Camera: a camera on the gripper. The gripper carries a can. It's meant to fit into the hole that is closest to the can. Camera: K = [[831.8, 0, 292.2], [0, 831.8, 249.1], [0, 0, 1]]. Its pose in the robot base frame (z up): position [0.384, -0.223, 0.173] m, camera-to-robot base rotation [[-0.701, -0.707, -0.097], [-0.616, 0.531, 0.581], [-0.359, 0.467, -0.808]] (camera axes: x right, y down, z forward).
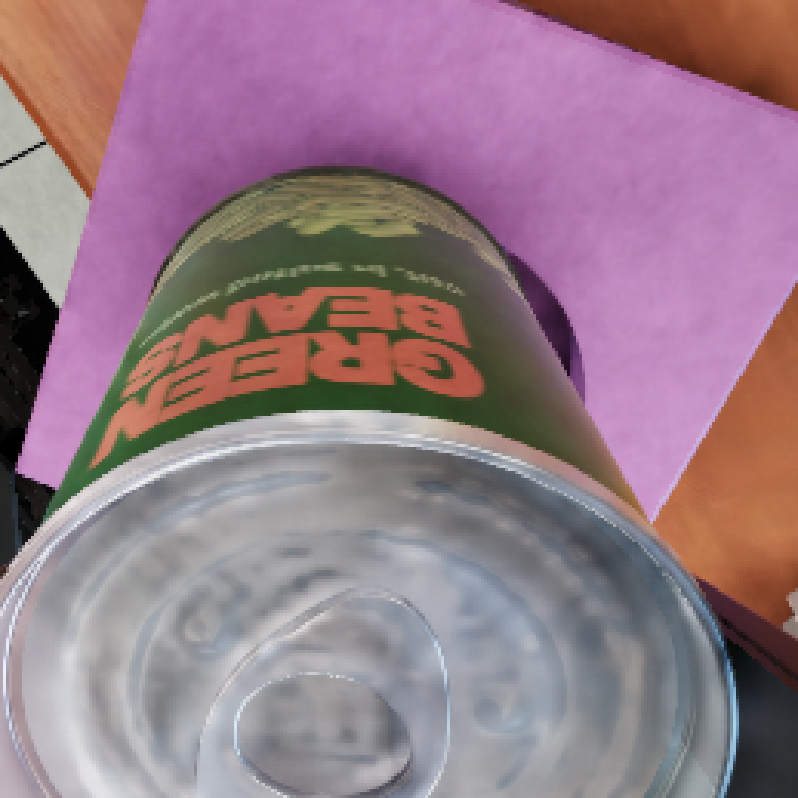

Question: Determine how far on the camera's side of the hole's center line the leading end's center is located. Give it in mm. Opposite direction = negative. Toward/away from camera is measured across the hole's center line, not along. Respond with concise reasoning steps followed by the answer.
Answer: Leading end at (335,350), hole at (388,395)
Gap along the axis ≈ 5.8 mm
Pushed straight in, it lands at (338,338)
Its miss has a component of 47.0 px toward the camera
Scale that way ≈ 4.91 px/mm
Offset = 47.0 / 4.91 = 9.6 mm
=> 9.6
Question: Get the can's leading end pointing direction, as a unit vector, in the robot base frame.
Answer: [0.13, 0.34, -0.93]
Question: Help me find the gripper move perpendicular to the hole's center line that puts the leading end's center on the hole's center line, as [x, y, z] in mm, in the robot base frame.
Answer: [-14.5, 1.0, 0.3]
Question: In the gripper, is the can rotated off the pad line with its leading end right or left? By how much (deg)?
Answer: Right, 1°
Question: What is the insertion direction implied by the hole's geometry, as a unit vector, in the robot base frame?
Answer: [0.00, 0.31, -0.95]
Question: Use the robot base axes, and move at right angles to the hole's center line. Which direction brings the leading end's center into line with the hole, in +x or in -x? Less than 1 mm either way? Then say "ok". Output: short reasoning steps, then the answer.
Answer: Move right ≈ 11.0 mm, along [-0.80, -0.57, -0.18]
Move away from the camera ≈ 9.6 mm, along [-0.60, 0.76, 0.24]
x: 11.0 × -0.8 + 9.6 × -0.6 = -14.6 mm
=> -x
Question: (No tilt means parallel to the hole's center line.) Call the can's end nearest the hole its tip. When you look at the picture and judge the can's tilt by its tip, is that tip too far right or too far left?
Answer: The tip is too far left.
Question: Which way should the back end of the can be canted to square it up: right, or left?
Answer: It should be canted left.
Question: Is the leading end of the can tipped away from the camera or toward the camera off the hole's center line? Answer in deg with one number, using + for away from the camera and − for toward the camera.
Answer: -3
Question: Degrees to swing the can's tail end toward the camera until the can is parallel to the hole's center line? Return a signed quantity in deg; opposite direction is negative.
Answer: 3
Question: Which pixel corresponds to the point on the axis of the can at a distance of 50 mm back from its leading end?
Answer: (339,538)
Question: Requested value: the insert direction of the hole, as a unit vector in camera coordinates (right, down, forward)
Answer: [0.15, -0.28, 0.95]
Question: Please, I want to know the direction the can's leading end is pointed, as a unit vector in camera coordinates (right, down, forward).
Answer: [0.04, -0.35, 0.94]
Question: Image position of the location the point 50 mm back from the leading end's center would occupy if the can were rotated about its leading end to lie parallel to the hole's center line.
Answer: (292,513)
